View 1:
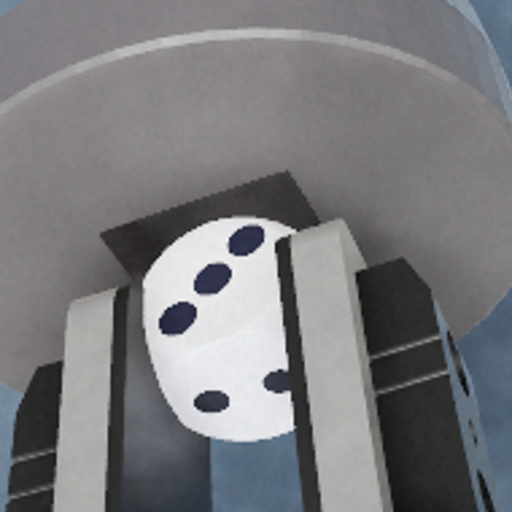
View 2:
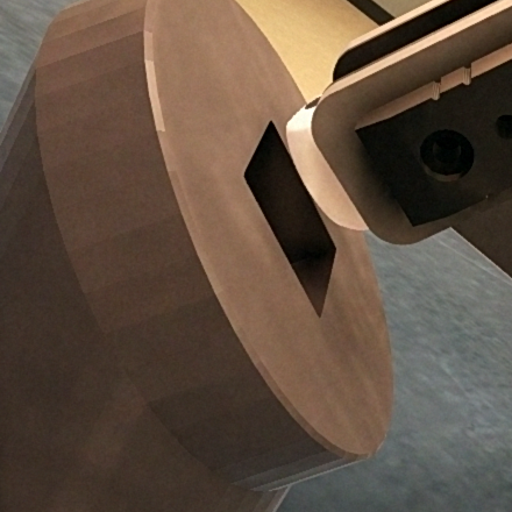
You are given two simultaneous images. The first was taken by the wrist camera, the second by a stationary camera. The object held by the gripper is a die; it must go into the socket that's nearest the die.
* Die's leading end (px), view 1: (240, 269)
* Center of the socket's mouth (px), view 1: (230, 257)
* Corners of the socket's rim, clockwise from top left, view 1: (96, 233), (288, 168), (355, 281), (178, 337)
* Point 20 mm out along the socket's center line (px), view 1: (247, 413)
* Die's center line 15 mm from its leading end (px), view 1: (245, 380)
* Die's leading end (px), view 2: (318, 174)
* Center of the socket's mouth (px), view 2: (294, 216)
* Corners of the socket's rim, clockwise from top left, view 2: (271, 118), (336, 248), (320, 320), (242, 175)
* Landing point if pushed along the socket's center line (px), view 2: (284, 185)
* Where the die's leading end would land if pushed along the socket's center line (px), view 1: (236, 232)
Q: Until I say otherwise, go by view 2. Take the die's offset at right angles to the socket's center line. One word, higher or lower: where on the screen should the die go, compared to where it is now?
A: lower
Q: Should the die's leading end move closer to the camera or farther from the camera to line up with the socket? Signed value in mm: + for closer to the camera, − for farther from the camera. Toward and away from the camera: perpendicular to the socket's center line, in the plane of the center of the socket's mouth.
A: 1
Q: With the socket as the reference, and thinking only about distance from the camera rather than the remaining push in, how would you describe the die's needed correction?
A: Closer to the camera
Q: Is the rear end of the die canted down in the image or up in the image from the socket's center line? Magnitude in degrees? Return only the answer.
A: Up, 6°
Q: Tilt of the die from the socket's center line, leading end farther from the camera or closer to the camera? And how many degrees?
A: Farther, 3°
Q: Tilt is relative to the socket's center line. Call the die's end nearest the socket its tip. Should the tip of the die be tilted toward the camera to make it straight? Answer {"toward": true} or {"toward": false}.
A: {"toward": true}
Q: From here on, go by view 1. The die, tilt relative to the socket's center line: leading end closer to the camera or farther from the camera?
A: Farther
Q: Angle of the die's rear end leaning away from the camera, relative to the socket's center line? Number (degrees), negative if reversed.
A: -6
